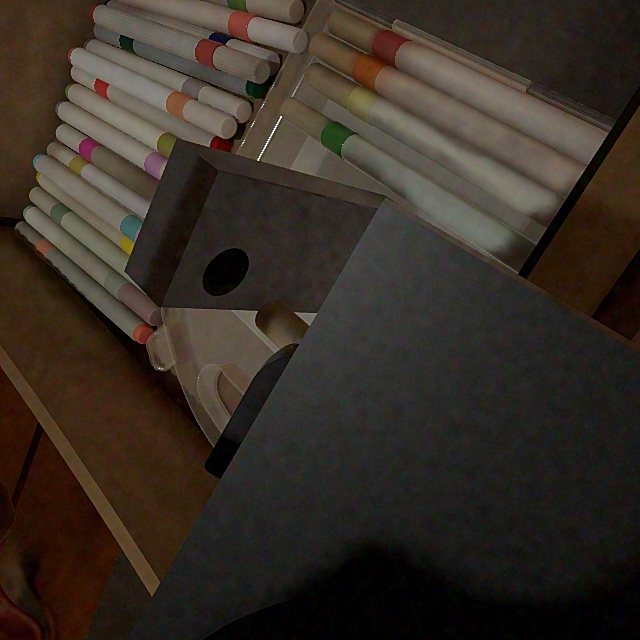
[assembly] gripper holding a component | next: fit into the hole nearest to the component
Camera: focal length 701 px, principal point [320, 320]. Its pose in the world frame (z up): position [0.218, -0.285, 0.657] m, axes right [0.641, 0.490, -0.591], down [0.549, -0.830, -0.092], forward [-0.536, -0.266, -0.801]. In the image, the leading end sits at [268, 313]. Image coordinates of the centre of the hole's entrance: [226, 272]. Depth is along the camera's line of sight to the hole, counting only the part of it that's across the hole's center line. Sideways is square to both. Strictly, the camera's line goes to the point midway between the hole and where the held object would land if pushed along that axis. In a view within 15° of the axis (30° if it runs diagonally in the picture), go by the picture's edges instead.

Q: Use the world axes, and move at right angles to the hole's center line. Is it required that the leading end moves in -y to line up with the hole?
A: No

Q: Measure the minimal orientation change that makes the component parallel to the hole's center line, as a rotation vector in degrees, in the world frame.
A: [0, 2, -1]

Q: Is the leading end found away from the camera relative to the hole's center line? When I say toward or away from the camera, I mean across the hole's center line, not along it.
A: Yes

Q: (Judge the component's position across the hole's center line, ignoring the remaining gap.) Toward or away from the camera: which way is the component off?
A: Away from the camera

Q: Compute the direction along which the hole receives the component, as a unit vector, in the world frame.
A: [-1.00, 0.00, 0.00]

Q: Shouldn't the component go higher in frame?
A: Yes

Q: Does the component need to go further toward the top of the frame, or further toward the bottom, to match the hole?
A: Further toward the top
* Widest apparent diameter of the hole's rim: 56 px
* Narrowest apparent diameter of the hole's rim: 37 px
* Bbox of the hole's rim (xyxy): [202, 248, 248, 296]
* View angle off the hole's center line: 49°
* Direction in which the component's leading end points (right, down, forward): [-0.63, -0.54, 0.56]
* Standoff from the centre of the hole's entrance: 12.5 mm
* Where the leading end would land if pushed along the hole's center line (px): [241, 289]
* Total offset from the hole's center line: 9.8 mm
